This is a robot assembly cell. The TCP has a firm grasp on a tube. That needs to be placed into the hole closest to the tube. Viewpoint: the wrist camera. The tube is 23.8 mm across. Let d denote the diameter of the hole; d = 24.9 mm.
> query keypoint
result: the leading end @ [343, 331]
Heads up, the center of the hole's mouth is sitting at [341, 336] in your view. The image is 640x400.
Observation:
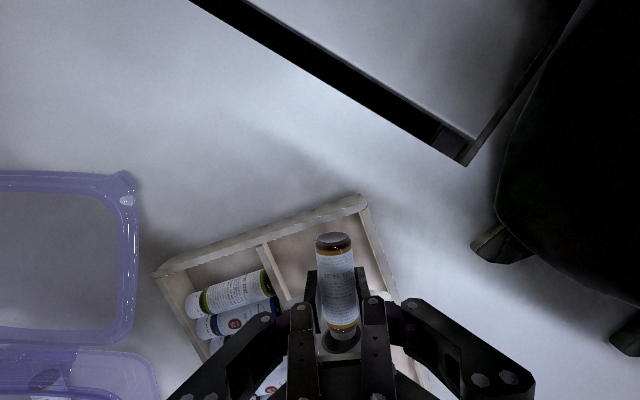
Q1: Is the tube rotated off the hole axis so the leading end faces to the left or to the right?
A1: left
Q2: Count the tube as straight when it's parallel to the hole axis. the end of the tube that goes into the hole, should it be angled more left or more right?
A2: right
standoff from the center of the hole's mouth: 2 mm
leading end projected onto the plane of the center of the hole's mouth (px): [343, 333]
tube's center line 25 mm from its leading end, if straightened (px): [331, 302]
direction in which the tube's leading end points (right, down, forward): [0.12, 0.97, 0.23]
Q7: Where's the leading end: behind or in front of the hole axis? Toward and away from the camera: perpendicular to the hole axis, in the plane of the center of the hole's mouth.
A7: behind
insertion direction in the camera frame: [0.33, 0.91, 0.25]
